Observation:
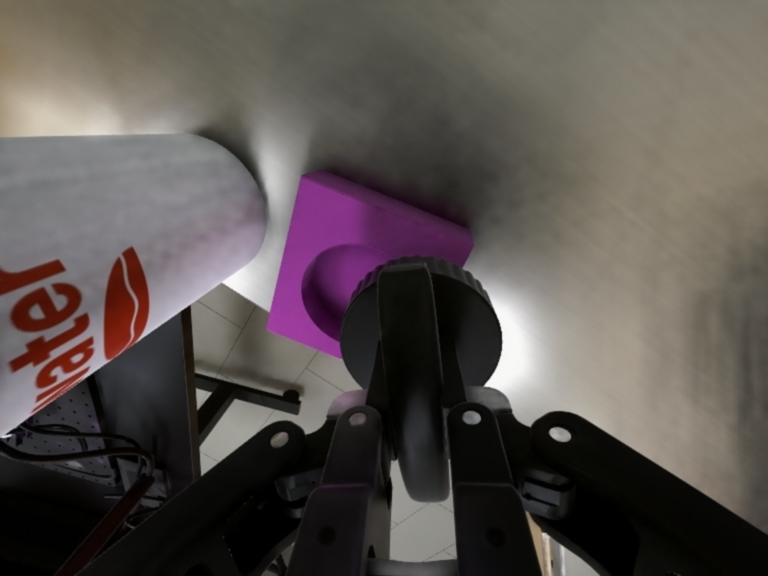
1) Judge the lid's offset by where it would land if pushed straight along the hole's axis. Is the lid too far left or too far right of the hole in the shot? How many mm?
Right, 34.8 mm

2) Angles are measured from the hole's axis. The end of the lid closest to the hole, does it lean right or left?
It leans left.

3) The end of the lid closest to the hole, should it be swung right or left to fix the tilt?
It should be swung right.

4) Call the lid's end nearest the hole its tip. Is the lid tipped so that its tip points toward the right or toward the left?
Its tip points toward the left.

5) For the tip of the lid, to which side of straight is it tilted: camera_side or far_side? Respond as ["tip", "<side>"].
["tip", "far_side"]

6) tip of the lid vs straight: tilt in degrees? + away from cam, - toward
+4°

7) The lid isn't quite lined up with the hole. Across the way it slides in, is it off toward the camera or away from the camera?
toward
